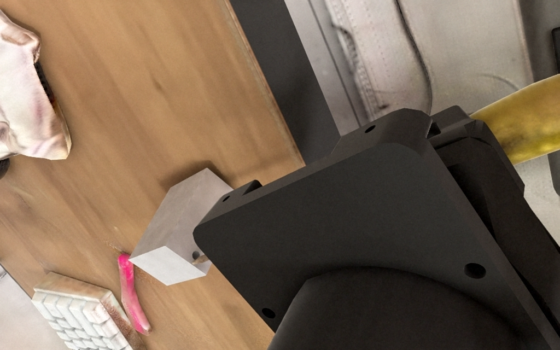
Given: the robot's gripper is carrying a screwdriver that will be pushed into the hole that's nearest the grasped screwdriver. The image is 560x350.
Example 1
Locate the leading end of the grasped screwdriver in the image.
x=193, y=263
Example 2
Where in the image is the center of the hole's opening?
x=196, y=255
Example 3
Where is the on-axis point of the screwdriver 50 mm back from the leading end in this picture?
x=254, y=237
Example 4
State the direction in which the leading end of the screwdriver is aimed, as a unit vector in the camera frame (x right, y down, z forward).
[-0.73, 0.37, 0.57]
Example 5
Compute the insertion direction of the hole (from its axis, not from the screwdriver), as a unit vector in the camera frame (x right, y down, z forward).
[-0.67, 0.29, 0.69]
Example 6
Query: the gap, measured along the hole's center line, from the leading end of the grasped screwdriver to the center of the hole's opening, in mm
0.2 mm
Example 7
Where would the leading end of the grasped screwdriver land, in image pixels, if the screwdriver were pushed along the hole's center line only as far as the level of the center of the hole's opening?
x=193, y=263
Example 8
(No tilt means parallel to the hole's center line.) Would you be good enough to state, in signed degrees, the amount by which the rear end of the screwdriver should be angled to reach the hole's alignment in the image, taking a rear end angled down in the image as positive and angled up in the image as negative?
+4°
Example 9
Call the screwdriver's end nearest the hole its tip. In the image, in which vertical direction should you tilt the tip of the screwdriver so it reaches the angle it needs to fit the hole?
Up
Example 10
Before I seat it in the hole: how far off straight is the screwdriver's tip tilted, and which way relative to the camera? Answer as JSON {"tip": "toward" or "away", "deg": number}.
{"tip": "toward", "deg": 8}
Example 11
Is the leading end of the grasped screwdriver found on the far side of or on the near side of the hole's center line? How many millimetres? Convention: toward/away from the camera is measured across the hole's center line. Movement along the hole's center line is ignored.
near side, 3.5 mm
